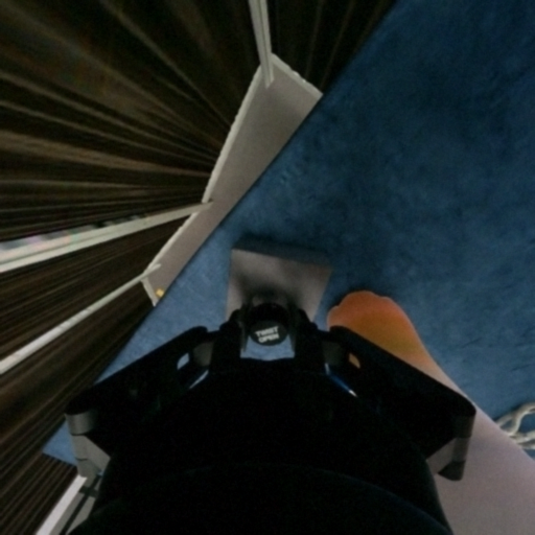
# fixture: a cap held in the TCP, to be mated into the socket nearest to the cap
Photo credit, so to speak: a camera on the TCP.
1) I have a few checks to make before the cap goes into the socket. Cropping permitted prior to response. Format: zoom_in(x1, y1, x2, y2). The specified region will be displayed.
zoom_in(230, 240, 340, 350)
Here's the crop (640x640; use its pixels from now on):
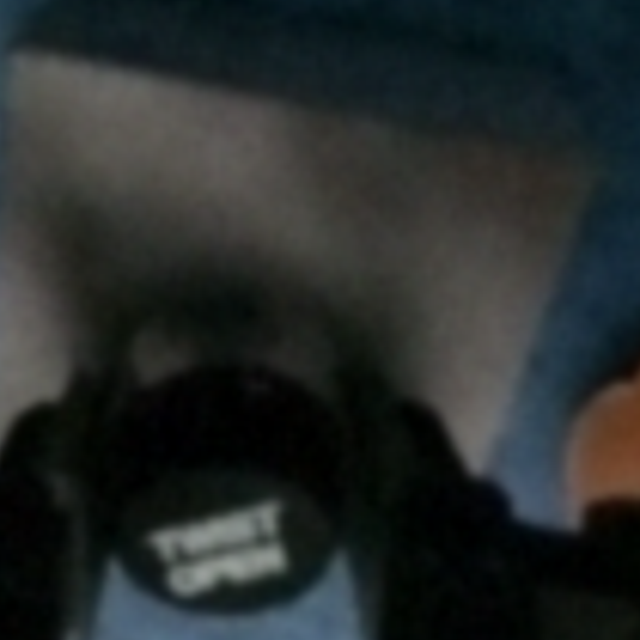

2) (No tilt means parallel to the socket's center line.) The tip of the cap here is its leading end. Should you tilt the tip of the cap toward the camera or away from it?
away

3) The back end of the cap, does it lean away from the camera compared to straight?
Yes
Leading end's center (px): (228, 449)
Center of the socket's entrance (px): (233, 393)
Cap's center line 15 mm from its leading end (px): (227, 534)
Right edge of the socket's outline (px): (346, 407)
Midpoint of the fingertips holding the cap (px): (227, 447)
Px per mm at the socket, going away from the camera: 5.1
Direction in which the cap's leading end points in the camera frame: [0.01, -0.51, 0.86]
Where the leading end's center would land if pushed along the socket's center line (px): (234, 393)
